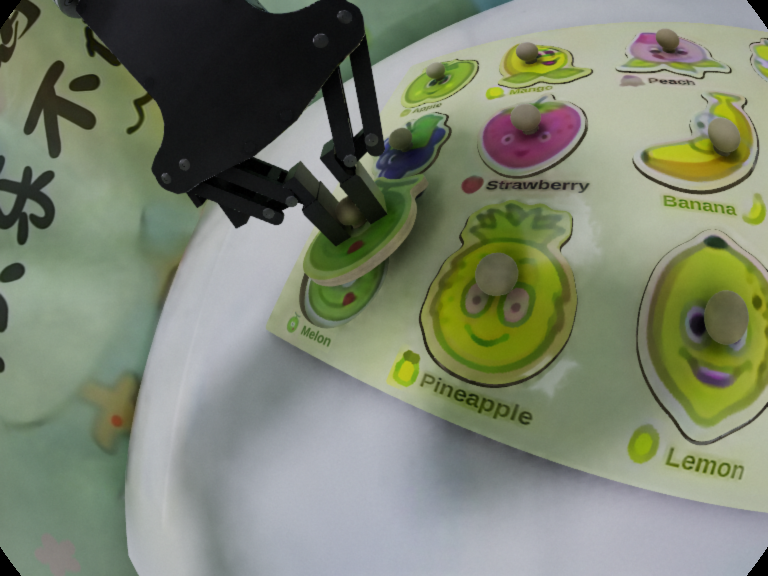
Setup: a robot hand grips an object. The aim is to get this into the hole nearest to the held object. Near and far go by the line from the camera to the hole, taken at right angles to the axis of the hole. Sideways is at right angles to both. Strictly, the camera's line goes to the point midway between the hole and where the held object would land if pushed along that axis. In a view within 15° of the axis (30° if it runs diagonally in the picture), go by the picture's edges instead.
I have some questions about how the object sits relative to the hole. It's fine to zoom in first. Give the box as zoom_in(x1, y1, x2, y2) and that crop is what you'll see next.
zoom_in(240, 30, 610, 400)
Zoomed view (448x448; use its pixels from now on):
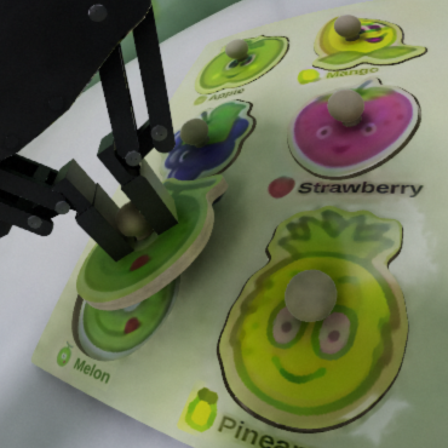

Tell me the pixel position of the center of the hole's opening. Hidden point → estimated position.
[126, 280]

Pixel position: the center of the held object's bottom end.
[153, 235]

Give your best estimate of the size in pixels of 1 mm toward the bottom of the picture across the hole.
2.6

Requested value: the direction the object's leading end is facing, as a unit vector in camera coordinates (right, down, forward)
[0.54, 0.61, 0.58]

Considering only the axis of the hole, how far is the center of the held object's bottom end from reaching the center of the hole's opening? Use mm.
11.3 mm

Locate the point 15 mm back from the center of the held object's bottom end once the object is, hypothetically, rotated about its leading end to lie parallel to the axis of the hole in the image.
[124, 209]

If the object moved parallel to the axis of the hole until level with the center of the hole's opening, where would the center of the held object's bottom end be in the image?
[172, 253]

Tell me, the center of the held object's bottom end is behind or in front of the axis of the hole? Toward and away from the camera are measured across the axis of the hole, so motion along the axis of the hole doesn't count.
in front

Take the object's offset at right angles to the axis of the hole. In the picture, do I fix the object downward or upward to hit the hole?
Fix it downward in the picture.

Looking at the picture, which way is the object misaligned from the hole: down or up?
Up

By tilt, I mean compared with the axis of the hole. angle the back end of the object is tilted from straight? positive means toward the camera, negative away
-9°

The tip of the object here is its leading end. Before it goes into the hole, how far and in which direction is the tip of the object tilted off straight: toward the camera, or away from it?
9° toward the camera

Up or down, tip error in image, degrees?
Down 9°
